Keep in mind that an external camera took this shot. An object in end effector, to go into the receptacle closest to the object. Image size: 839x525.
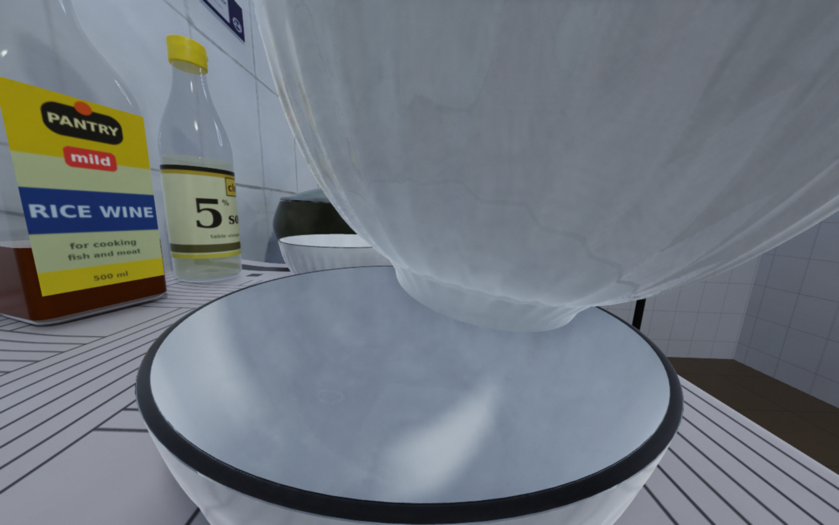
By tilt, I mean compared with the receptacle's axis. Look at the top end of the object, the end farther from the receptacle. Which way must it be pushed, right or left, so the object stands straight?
Left
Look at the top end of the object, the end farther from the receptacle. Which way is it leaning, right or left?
Right
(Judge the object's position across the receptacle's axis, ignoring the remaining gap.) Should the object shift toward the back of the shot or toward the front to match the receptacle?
Toward the front
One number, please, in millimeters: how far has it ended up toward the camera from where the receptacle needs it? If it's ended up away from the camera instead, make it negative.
-8.4 mm
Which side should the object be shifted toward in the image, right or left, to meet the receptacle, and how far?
Left, 19.7 mm
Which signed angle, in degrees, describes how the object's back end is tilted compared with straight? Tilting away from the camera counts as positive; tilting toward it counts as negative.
-10°
